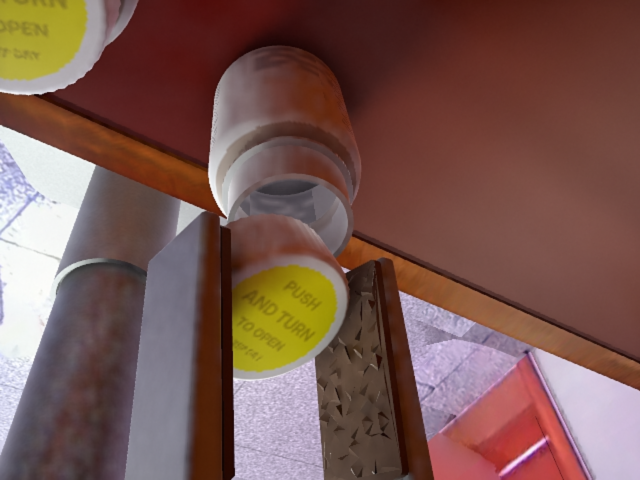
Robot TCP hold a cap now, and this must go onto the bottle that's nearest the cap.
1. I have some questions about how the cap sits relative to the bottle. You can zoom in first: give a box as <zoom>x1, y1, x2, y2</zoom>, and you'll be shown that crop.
<zoom>80, 130, 400, 450</zoom>
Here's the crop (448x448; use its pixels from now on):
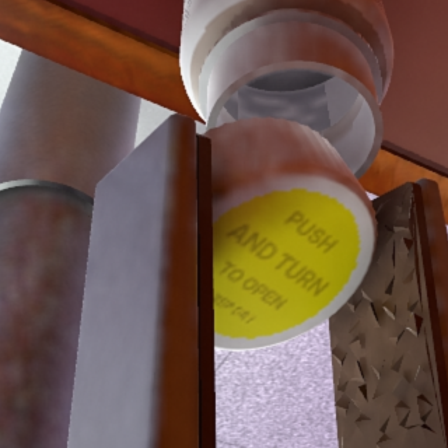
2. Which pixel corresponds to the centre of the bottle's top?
x=295, y=136
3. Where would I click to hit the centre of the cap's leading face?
x=244, y=211
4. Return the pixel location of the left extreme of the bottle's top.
x=205, y=141
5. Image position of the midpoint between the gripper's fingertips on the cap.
x=273, y=186
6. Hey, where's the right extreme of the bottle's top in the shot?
x=384, y=131
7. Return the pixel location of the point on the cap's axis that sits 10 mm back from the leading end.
x=263, y=248
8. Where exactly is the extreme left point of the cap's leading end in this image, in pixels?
x=135, y=239
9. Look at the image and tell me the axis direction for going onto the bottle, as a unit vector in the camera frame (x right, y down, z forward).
[-0.10, -0.62, 0.78]
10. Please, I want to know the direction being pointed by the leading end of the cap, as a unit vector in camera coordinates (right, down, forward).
[-0.38, -0.53, 0.75]
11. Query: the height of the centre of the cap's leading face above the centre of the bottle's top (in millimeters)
10.0
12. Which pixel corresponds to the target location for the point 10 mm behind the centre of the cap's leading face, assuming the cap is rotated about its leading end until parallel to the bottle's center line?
x=245, y=253
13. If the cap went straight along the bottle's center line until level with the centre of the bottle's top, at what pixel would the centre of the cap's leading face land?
x=244, y=174
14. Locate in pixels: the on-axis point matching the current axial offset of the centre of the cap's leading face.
x=299, y=172
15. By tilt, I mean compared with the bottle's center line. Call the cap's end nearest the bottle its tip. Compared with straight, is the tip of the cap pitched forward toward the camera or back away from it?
The tip is pitched back away from the camera.
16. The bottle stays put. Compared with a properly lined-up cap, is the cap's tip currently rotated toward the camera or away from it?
The tip is rotated 3° away from the camera.
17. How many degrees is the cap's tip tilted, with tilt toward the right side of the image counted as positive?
-17°
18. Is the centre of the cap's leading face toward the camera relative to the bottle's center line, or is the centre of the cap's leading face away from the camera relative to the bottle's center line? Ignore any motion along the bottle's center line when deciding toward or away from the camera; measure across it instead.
away
